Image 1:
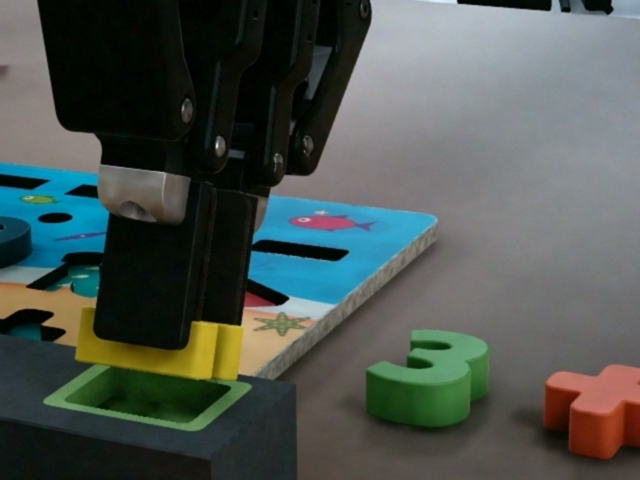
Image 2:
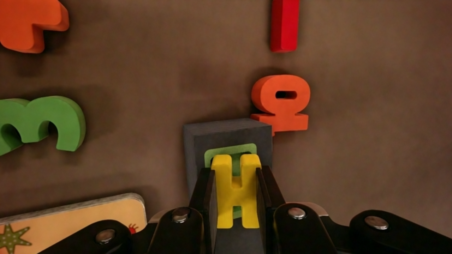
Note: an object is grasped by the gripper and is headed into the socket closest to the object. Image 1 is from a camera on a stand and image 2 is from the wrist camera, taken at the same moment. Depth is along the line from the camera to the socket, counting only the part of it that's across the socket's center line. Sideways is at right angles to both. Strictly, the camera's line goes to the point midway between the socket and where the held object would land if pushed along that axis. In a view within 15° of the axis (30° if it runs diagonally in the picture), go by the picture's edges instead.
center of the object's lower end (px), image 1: (156, 371)
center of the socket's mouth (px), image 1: (148, 393)
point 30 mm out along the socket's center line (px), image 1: (142, 270)
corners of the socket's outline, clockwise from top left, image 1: (60, 401), (112, 365), (234, 386), (187, 424)
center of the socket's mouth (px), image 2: (232, 183)
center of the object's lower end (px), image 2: (236, 184)
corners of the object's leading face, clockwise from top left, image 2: (213, 154), (258, 153), (258, 212), (215, 213)
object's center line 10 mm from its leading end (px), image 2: (236, 194)
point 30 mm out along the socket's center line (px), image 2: (260, 212)
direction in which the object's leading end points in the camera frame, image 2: [0.03, -0.21, 0.98]
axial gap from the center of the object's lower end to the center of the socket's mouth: 6 mm
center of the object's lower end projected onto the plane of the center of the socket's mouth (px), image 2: (232, 179)
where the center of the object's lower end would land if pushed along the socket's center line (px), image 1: (157, 394)
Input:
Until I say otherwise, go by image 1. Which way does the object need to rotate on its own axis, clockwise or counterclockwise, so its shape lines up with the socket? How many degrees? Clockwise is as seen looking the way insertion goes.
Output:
counterclockwise, 1°
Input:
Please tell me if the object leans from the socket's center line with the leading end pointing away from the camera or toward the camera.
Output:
toward
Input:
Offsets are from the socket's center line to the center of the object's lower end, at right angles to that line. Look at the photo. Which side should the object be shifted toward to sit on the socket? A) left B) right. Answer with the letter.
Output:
A
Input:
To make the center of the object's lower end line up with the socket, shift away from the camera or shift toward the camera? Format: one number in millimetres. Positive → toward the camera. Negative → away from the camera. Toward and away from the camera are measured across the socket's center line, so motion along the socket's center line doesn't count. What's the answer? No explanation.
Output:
-1
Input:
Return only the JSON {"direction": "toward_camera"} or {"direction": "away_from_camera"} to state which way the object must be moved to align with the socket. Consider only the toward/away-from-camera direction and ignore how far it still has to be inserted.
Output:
{"direction": "away_from_camera"}
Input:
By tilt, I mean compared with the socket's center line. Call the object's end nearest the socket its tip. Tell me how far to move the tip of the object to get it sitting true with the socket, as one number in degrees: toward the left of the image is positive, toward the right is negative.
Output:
-10°
